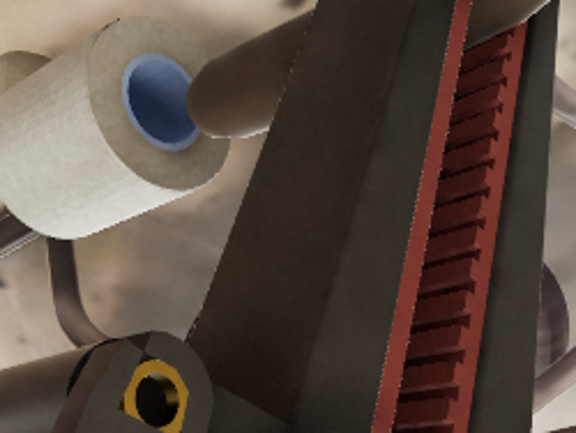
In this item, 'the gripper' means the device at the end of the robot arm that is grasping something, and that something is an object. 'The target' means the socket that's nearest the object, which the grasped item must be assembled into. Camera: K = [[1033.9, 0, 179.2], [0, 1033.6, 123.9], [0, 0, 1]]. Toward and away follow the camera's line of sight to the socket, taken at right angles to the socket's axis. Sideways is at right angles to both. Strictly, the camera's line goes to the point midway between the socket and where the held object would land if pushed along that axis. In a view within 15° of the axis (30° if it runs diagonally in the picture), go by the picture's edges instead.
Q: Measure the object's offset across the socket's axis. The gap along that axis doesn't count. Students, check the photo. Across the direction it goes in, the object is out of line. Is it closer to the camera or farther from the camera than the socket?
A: Closer
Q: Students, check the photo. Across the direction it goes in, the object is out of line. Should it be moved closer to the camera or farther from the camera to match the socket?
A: Farther
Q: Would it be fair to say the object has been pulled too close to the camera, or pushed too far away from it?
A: pulled
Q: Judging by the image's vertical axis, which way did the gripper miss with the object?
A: Down
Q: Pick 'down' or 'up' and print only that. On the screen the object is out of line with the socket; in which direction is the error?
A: down
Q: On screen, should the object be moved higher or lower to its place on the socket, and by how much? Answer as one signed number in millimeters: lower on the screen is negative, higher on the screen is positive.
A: +4.7 mm
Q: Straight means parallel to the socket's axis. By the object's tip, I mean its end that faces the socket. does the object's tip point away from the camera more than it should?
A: yes
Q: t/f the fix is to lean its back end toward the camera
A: false
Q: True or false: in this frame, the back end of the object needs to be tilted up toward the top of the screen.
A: True
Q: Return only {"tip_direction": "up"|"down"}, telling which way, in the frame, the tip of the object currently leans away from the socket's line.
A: {"tip_direction": "up"}
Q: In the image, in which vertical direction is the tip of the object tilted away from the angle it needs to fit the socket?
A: Up
